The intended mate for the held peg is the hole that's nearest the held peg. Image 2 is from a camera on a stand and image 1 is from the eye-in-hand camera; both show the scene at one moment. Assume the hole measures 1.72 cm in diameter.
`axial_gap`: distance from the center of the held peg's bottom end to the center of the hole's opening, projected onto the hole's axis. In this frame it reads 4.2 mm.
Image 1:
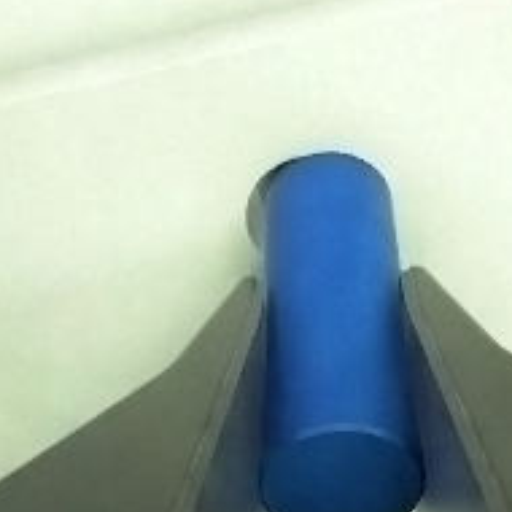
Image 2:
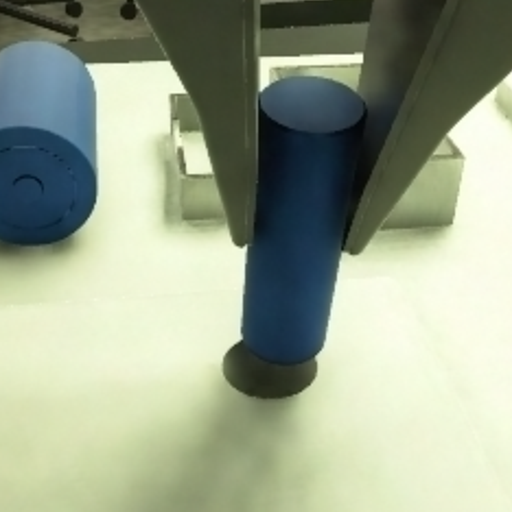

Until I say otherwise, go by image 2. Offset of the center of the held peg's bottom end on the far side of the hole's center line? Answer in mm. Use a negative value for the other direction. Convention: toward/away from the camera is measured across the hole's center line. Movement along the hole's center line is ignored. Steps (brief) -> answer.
Image 2: leading end at (283, 334), hole at (269, 364)
Image 1: leading end at (328, 204), hole at (313, 219)
Let g be the gap along the axis, d the offset away from image 2's camera, and s the offset to the right in image 2
s ≈ 2.3 mm
In image 2 it looks 5.7 mm out along the axis: 0.74 g + 0.67 d - 0.01 s = 5.7
In image 1 it looks -2.1 mm out along the axis: 0.43 g - 0.9 d - 0.13 s = -2.1
Solving: g = 4.1 mm, d = 4.0 mm
So: 4.0

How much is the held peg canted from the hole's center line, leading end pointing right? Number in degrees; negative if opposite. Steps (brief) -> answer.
Leading end at (283, 334)
30 mm back along its center line: (299, 208)
If it were straight, that would be at (289, 191)
The difference has a component of 9.9 px right
At about 6.29 px/mm, that's 9.9 / 6.29 = 1.6 mm
Its rear end leans asin(1.6 / 30) = 3° that way, so its leading end points left
So: -3

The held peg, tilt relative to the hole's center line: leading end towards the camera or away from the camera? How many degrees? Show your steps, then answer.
Leading end at (283, 334)
30 mm back along its center line: (299, 208)
If it were straight, that would be at (289, 191)
The difference has a component of 14.0 px towards the camera
At about 3.17 px/mm, that's 14.0 / 3.17 = 4.4 mm
Its rear end leans asin(4.4 / 30) = 8° that way, so its leading end points away from the camera
So: 8 deg away
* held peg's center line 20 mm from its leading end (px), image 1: (333, 300)
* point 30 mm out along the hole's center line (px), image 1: (300, 337)
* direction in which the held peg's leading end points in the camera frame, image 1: [0.03, -0.40, 0.92]
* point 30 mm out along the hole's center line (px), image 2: (273, 226)
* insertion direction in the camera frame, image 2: [-0.02, 0.81, 0.59]
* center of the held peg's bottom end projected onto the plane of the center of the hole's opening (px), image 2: (282, 351)
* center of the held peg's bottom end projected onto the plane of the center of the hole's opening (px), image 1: (329, 190)
